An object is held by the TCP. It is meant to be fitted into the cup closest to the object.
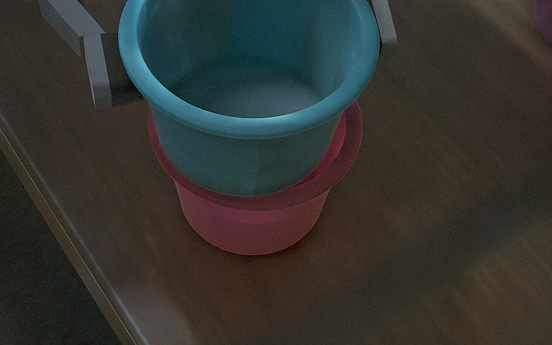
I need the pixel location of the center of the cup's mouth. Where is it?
[255, 117]

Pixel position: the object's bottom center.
[245, 125]

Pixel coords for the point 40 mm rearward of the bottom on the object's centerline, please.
[249, 42]

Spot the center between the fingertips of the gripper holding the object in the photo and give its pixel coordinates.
[248, 83]

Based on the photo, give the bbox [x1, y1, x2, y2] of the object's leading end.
[157, 59, 332, 198]

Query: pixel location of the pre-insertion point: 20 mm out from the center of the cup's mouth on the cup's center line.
[258, 77]

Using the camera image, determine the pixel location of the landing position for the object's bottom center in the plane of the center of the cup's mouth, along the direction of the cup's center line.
[244, 129]

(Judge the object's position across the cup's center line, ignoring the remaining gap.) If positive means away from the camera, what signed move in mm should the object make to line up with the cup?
+5.4 mm

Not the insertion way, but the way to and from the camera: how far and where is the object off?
5.4 mm too close to the camera
